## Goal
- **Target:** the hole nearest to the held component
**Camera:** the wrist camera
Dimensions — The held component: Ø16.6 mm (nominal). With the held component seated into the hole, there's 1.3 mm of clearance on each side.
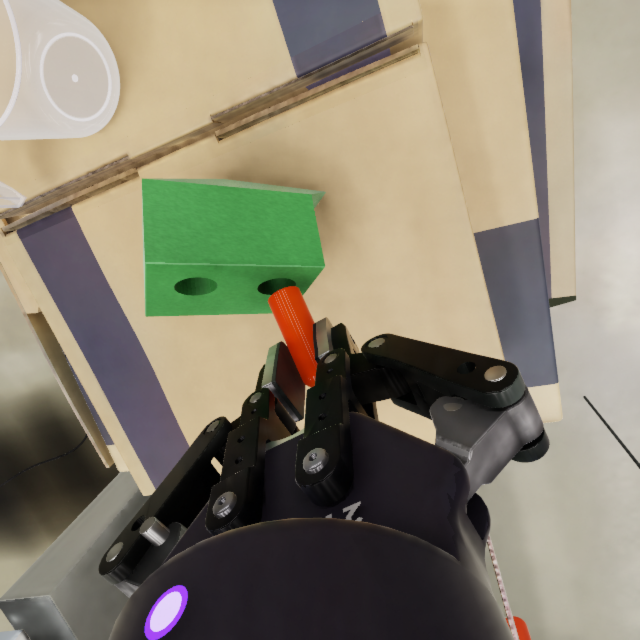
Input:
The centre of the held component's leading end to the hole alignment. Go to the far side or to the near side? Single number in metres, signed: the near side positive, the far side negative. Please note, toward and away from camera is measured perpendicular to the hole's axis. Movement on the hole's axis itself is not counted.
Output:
-0.0030
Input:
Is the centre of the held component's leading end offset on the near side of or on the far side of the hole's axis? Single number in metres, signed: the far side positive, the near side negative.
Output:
-0.0030
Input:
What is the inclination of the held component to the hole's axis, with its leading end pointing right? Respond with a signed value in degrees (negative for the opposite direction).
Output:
-14
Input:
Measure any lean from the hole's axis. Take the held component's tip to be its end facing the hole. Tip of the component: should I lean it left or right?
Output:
Right.
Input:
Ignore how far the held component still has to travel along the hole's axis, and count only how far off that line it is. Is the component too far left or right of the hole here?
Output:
right
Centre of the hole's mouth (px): [276, 286]
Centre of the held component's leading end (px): [283, 295]
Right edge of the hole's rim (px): [296, 284]
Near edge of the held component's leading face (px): [282, 287]
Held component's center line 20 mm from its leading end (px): [299, 330]
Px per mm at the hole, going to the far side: 0.8
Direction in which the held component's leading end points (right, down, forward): [-0.40, -0.86, 0.31]
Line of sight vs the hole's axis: 66°
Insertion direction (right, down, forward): [-0.17, -0.93, 0.32]
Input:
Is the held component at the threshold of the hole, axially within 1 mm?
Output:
No
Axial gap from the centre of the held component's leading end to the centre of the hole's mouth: 0.0061 m
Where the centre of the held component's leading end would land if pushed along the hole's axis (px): [281, 283]
